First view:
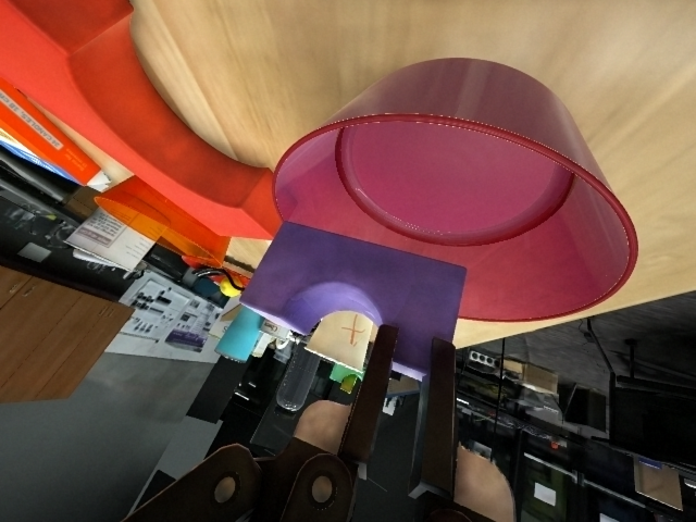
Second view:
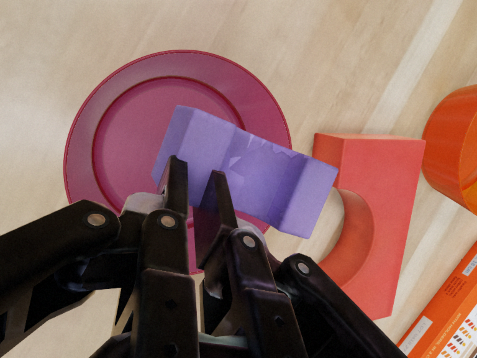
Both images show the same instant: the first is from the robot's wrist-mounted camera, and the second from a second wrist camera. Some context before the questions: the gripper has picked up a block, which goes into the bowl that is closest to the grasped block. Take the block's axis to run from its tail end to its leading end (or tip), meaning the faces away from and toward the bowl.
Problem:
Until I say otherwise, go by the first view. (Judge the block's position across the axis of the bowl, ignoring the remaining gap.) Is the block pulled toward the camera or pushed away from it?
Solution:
pushed

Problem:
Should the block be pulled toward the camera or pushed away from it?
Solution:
pulled

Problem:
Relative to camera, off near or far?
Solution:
Far

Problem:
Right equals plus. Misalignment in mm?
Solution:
-15.9 mm
